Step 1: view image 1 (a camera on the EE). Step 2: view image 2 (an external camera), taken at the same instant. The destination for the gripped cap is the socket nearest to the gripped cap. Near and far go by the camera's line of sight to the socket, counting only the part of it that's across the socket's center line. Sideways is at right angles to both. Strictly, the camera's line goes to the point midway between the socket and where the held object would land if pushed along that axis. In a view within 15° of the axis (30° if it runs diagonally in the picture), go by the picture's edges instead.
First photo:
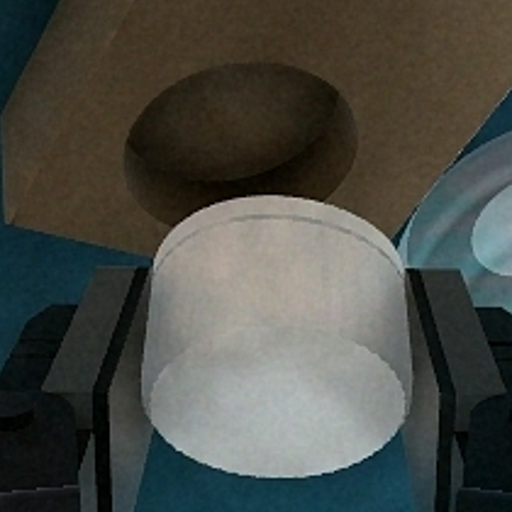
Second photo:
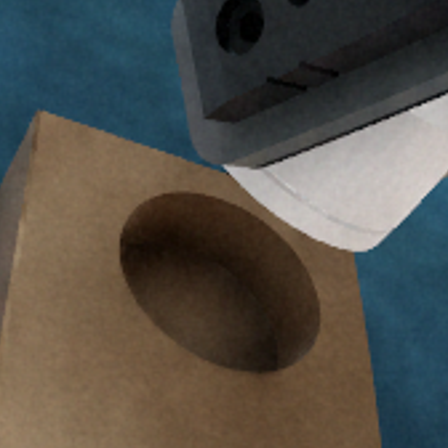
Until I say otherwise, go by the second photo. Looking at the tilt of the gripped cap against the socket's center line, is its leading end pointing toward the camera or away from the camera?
toward
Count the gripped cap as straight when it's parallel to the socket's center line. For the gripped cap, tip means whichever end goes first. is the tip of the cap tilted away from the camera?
no
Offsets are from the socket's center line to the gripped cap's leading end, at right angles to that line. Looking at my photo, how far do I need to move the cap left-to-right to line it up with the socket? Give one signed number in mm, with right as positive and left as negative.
+2 mm
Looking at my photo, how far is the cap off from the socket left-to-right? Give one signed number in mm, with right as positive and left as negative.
-2 mm
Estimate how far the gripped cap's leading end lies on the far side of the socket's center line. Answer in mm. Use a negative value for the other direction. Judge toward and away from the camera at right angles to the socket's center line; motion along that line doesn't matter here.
0
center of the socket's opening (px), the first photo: x=242, y=154
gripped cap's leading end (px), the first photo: x=278, y=278
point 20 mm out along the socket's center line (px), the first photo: x=268, y=257
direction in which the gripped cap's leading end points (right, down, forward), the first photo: [-0.01, -0.67, 0.74]
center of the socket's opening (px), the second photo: x=223, y=277
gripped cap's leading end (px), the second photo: x=287, y=162
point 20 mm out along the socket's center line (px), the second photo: x=293, y=184
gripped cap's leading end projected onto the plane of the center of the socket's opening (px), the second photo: x=211, y=266
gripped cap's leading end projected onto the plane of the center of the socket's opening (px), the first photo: x=250, y=164
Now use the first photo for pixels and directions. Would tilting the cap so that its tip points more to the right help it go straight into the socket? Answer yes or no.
no
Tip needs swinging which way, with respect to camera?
Toward the camera.
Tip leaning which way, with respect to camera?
Away from the camera.
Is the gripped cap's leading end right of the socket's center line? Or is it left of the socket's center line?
right
